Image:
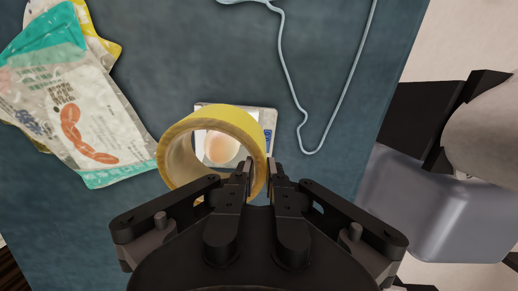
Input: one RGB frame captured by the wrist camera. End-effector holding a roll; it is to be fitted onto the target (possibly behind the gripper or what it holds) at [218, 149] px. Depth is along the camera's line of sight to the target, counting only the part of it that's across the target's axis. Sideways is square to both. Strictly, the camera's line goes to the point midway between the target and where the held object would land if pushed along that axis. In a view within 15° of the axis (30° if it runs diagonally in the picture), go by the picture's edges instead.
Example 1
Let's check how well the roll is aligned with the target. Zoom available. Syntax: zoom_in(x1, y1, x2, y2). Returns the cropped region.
zoom_in(150, 90, 280, 220)
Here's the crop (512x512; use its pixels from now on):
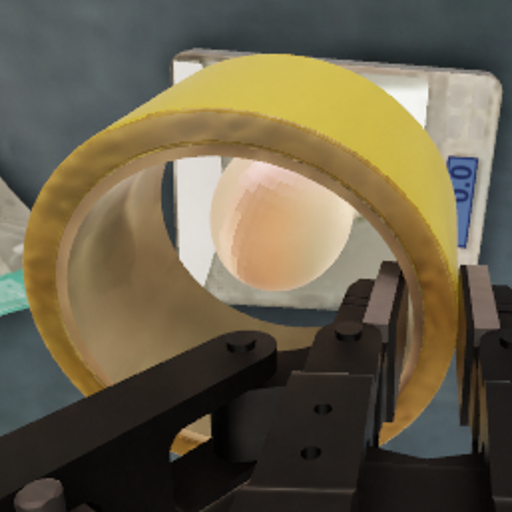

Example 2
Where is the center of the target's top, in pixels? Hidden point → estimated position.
[270, 235]

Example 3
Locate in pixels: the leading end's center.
[292, 220]

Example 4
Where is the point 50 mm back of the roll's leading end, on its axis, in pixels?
[244, 313]

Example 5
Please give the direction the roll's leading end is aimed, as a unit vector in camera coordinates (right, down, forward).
[0.04, -0.44, 0.90]

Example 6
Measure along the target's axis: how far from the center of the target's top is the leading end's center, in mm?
8.2 mm

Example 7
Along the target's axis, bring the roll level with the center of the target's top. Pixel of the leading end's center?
[296, 211]

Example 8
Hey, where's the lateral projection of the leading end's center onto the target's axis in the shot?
[264, 244]

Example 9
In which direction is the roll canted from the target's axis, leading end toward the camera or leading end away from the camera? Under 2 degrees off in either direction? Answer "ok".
Toward

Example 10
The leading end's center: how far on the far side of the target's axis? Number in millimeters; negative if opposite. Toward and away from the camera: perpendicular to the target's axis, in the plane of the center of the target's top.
-11.7

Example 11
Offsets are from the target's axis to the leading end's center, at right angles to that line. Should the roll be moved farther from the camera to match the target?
Yes

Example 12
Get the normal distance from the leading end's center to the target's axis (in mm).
12.3 mm
